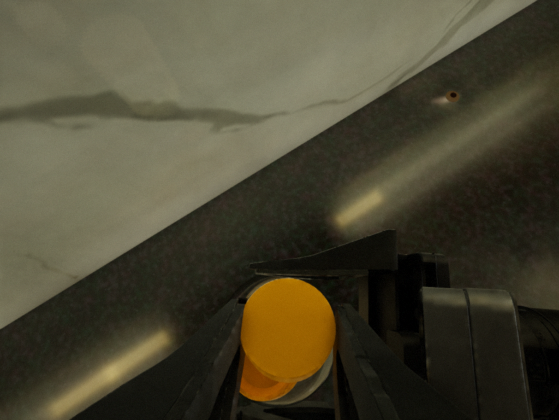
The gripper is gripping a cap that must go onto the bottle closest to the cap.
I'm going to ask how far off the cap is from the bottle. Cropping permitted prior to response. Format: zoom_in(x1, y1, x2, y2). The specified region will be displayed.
zoom_in(200, 210, 410, 420)
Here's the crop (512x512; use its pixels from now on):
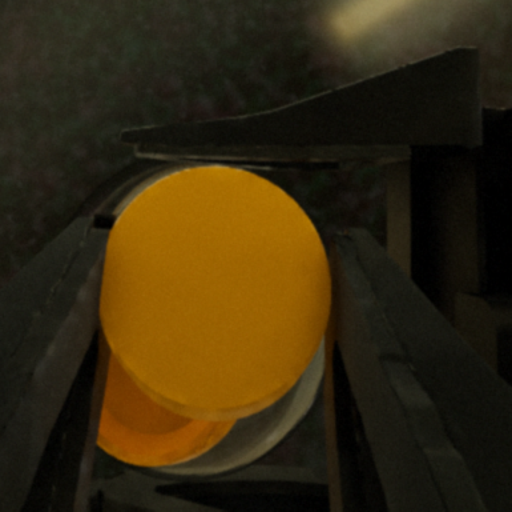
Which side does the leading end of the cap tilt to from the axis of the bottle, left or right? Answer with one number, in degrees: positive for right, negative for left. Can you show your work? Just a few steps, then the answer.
Leading end at (213,297)
10 mm back along its center line: (213,281)
If it were straight, that would be at (210,306)
The difference has a component of 2.7 px right
At about 8.09 px/mm, that's 2.7 / 8.09 = 0.3 mm
Its rear end leans asin(0.3 / 10) = 2° that way, so its leading end points left
Final answer: -2
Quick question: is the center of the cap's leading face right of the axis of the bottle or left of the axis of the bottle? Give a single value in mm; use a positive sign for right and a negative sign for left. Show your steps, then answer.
Leading end at (213,297), bottle at (149,373)
Gap along the axis ≈ 14.5 mm
Pushed straight on, it lands at (217,287)
Its miss has a component of 67.2 px right
Scale that way ≈ 6.5 px/mm
Offset = 67.2 / 6.5 = 10.3 mm
Final answer: +10.3
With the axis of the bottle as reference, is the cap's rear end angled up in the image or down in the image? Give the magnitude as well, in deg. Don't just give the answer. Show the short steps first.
Leading end at (213,297)
10 mm back along its center line: (213,281)
If it were straight, that would be at (210,306)
The difference has a component of 24.5 px up in the image
At about 8.73 px/mm, that's 24.5 / 8.73 = 2.8 mm
Its rear end leans asin(2.8 / 10) = 16° that way, so its leading end points down in the image
Final answer: 16° up
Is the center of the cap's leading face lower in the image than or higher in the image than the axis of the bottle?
higher
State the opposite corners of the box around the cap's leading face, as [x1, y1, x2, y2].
[107, 191, 321, 421]
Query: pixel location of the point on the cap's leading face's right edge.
(321,299)
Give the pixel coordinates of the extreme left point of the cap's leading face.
(107,296)
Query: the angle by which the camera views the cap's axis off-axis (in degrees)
10
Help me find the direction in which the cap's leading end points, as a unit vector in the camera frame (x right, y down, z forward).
[0.03, 0.54, 0.84]
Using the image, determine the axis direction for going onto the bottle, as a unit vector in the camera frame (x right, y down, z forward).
[0.06, 0.28, 0.96]
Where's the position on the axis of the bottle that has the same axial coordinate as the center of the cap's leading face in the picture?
(136,397)
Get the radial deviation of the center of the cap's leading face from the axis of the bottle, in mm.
16.0
